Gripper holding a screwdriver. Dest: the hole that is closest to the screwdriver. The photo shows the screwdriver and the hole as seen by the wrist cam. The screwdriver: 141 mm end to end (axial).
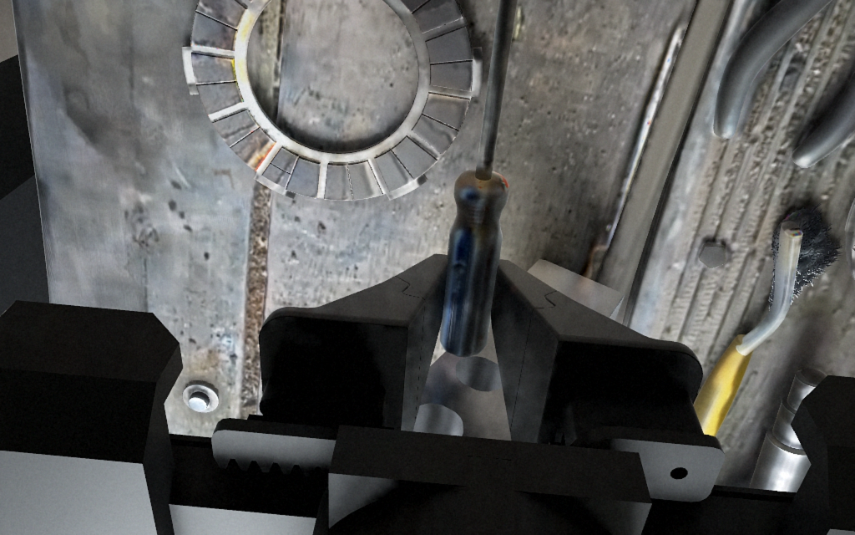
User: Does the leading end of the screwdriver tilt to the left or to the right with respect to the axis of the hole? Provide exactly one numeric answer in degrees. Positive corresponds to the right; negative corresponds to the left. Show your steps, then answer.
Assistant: Leading end at (461, 348)
50 mm back along its center line: (481, 199)
If it were straight, that would be at (499, 202)
The difference has a component of 18.4 px to the left
At about 3.75 px/mm, that's 18.4 / 3.75 = 4.9 mm
Its rear end leans asin(4.9 / 50) = 6° that way, so its leading end points to the right
So: 6
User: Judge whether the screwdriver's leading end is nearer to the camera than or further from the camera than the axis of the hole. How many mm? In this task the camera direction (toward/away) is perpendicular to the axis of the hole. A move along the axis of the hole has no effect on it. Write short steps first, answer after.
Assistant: Leading end at (461, 348), hole at (480, 373)
Gap along the axis ≈ 2.7 mm
Pushed straight in, it lands at (459, 355)
Its miss has a component of 11.8 px further from the camera
Scale that way ≈ 2.03 px/mm
Offset = 11.8 / 2.03 = 5.8 mm
So: further, 5.8 mm
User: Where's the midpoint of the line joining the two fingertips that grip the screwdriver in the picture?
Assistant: (472, 267)
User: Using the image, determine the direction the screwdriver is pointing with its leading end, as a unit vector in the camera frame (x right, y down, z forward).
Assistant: [-0.08, 0.85, 0.52]
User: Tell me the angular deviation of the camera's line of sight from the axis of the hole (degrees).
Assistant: 52°
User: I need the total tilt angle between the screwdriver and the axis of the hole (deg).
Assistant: 6°
